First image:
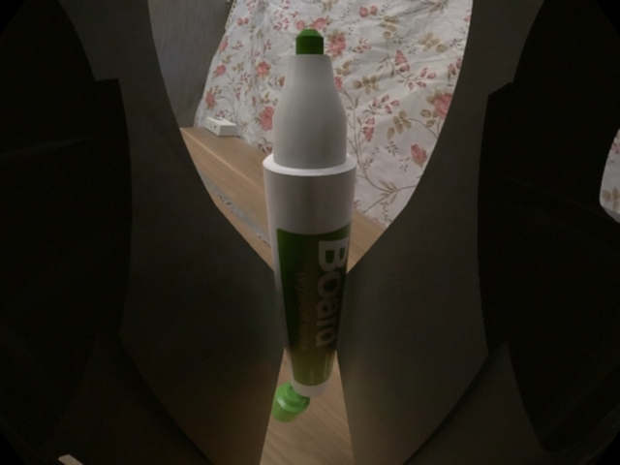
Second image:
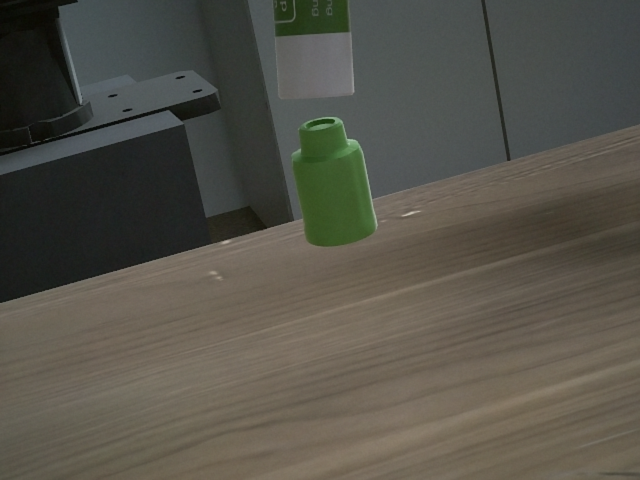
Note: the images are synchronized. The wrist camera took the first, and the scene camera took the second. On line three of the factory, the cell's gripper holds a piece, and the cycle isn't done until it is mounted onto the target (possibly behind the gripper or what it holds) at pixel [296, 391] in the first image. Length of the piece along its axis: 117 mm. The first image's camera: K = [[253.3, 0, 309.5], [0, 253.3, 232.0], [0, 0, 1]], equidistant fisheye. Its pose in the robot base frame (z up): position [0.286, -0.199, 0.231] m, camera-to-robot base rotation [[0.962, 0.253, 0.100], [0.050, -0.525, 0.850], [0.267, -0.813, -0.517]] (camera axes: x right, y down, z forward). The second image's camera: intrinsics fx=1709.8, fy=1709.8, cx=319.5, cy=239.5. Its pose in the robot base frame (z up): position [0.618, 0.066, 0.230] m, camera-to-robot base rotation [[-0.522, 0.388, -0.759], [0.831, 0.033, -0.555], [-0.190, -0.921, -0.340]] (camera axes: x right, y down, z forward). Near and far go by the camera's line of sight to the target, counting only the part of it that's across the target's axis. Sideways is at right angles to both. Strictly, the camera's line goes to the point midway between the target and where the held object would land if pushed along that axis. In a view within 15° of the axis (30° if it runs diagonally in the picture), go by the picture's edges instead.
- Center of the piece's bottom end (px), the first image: (310, 380)
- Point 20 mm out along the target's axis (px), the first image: (308, 374)
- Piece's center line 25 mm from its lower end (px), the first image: (310, 353)
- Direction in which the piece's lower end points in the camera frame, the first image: [0.00, 0.84, 0.54]
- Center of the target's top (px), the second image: (319, 123)
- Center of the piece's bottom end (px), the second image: (316, 96)
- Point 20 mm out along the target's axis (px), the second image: (303, 40)
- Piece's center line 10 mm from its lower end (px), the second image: (314, 52)
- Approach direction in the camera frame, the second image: [0.19, 0.92, 0.34]
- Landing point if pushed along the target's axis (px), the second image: (323, 129)
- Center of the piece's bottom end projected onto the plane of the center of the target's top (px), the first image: (306, 386)
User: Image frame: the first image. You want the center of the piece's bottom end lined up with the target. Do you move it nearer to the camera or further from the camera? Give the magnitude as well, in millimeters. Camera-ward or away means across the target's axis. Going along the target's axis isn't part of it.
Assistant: 5 mm nearer
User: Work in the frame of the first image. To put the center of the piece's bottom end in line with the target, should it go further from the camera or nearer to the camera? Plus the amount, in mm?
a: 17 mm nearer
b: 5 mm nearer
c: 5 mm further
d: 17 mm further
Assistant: b
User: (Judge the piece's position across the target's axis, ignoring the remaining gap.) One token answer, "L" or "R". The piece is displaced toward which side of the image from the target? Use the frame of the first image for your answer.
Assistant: R
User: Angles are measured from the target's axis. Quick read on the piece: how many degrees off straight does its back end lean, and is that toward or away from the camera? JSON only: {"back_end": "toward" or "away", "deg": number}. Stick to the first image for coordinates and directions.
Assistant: {"back_end": "toward", "deg": 8}
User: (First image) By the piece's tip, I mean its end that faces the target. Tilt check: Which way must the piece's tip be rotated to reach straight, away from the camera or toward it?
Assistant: The tip must be rotated 8° toward the camera.
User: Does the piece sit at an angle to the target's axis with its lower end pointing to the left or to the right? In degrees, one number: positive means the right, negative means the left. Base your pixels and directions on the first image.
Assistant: 13
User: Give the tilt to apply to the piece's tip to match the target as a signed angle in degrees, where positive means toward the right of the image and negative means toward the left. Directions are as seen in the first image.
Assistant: -13°
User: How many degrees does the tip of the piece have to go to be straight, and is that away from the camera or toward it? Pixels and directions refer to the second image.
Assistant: 14°, away from the camera
